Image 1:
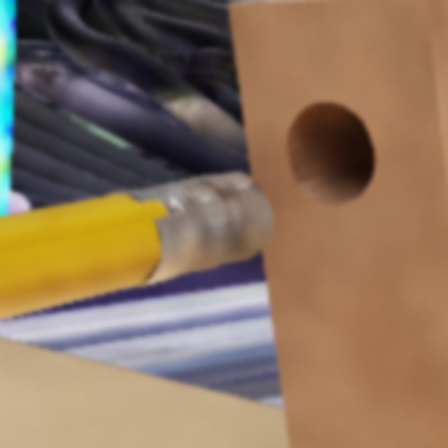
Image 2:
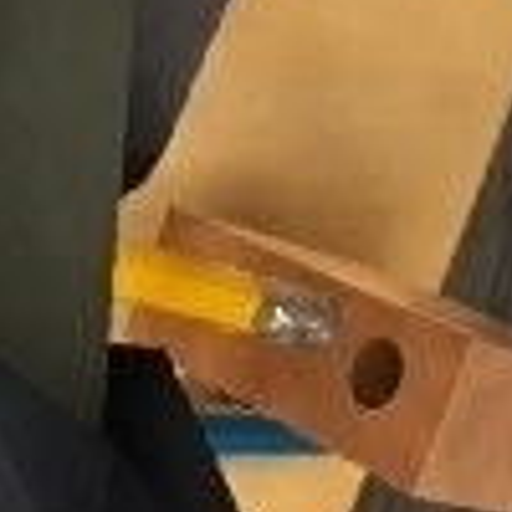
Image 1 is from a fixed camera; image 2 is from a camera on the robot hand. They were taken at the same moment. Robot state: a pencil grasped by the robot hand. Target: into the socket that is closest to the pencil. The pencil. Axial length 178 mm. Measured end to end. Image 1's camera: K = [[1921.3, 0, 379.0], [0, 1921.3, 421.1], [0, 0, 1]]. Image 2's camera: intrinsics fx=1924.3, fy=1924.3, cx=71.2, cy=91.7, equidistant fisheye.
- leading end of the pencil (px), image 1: x=236, y=216
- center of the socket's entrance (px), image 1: x=329, y=153
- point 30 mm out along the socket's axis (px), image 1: x=120, y=224
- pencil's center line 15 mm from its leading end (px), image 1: x=126, y=240
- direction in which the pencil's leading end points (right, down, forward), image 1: [0.54, -0.22, 0.82]
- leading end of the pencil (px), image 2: x=316, y=322
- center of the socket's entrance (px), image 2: x=376, y=373
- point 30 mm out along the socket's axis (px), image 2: x=207, y=329
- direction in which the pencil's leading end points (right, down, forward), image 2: [0.73, 0.26, 0.63]
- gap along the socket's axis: 10.0 mm
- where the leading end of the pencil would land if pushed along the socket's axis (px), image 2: x=369, y=337
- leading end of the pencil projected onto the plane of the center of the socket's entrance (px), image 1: x=299, y=193

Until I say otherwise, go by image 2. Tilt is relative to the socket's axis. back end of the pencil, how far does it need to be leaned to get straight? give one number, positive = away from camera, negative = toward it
+4°

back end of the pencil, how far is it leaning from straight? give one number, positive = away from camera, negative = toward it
-4°

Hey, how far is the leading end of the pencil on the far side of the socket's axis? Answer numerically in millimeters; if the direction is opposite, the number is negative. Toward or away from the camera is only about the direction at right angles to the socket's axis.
3.0

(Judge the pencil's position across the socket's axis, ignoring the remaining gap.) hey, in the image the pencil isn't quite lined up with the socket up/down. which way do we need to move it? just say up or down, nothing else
down

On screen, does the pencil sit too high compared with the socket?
Yes

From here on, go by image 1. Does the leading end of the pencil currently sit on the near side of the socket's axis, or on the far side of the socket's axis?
far side

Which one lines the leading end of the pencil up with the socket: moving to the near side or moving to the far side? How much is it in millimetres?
near side, 4.7 mm
